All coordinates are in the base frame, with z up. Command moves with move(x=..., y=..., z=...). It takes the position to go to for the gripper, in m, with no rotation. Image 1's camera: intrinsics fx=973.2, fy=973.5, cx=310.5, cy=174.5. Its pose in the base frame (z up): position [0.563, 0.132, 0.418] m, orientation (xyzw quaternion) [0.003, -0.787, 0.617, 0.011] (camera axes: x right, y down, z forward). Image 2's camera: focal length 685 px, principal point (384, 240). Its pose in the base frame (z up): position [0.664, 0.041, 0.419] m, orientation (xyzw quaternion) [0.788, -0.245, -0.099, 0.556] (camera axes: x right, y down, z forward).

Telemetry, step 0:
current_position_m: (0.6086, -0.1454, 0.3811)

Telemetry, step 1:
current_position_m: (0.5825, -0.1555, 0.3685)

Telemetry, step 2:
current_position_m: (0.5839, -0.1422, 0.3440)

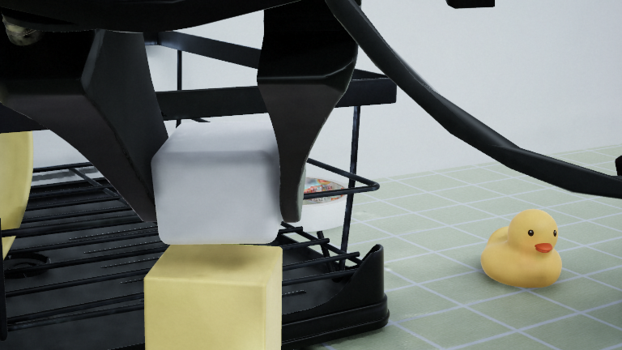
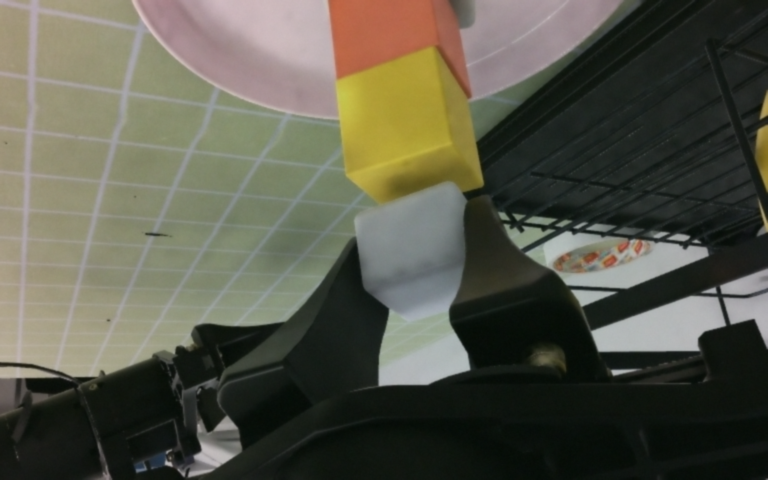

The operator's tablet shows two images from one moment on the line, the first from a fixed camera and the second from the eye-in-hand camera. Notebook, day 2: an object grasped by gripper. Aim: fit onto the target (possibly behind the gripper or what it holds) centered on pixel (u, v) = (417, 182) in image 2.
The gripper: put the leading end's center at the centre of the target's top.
move(x=0.5868, y=-0.1369, z=0.3348)
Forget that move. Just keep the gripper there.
move(x=0.5839, y=-0.1422, z=0.3440)
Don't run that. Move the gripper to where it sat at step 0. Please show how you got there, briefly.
Now at (0.5839, -0.1422, 0.3440)
Move by (0.0247, -0.0032, 0.0371)
x: 0.5839 + 0.0247 = 0.6086
y: -0.1422 - 0.0032 = -0.1454
z: 0.3440 + 0.0371 = 0.3811
=> move(x=0.6086, y=-0.1454, z=0.3811)
